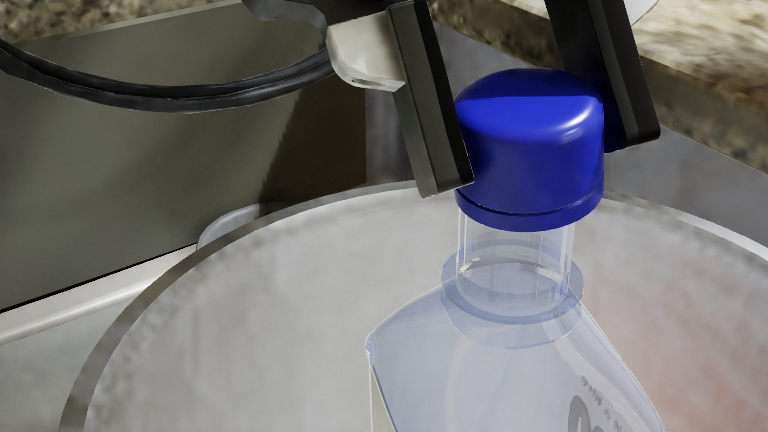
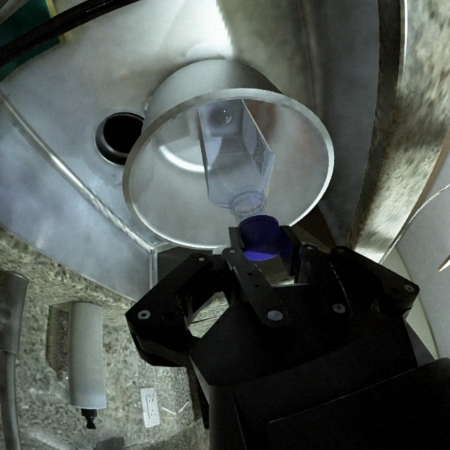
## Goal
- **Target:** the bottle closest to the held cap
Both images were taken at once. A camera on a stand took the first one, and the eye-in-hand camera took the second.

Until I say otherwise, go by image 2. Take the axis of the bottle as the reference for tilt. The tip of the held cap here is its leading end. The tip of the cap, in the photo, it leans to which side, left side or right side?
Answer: right
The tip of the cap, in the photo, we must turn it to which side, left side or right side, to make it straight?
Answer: left
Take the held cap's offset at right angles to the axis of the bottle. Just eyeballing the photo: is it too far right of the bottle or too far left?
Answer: It's too far right.
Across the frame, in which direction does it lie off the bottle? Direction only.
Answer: right
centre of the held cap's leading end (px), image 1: [528, 187]
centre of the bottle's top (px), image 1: [517, 201]
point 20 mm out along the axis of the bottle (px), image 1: [522, 116]
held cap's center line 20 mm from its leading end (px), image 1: [524, 105]
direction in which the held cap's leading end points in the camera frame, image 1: [0.12, 0.81, 0.58]
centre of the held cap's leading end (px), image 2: [258, 227]
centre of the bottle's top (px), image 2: [253, 225]
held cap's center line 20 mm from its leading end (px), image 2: [261, 250]
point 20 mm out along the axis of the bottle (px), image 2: [260, 247]
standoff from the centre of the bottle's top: 2.7 mm
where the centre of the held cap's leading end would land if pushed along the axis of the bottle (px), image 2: [257, 224]
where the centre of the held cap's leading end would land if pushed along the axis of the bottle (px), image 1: [527, 198]
